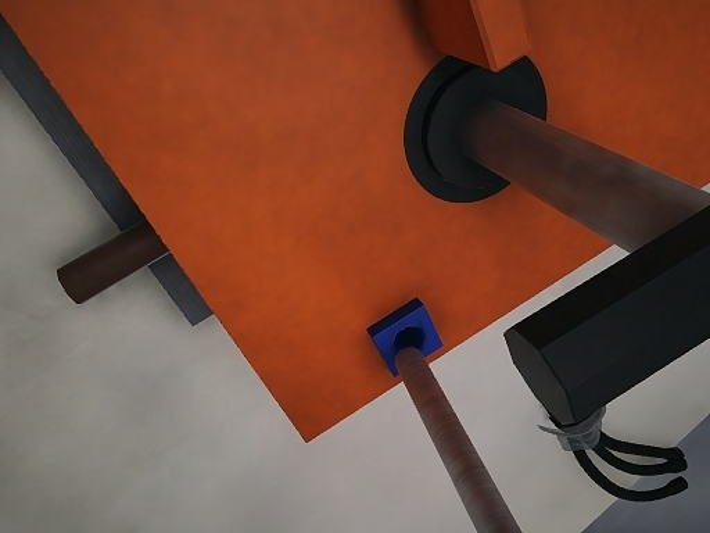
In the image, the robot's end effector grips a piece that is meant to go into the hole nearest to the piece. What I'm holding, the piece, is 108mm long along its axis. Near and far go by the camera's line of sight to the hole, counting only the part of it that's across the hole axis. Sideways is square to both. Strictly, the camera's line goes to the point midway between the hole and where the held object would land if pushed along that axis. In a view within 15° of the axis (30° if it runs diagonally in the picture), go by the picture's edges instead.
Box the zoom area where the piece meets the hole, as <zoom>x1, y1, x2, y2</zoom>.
<zoom>340, 300, 480, 440</zoom>
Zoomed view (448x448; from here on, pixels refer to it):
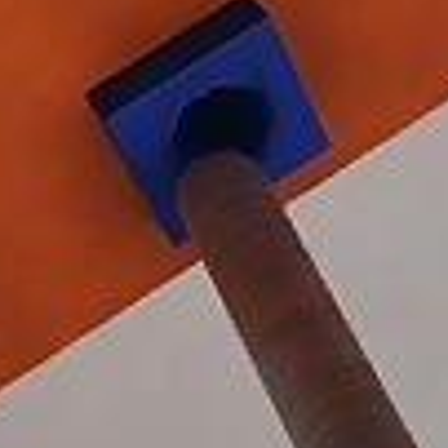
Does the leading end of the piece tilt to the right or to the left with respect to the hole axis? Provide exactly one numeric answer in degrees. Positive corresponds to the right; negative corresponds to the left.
7
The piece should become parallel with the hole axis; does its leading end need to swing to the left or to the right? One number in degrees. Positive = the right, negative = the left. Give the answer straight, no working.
-7
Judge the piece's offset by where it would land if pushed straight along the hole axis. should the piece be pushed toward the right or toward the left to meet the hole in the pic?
toward the right
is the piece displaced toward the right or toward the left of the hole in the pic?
toward the left
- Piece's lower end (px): x=209, y=170
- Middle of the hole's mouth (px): x=222, y=135
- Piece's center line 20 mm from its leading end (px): x=285, y=315
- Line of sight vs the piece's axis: 40°
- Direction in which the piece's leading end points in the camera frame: [-0.24, -0.47, 0.85]
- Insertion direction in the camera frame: [-0.37, -0.43, 0.83]
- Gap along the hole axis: 0.3 cm
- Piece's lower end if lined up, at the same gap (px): x=238, y=154
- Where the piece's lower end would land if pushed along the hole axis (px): x=193, y=150
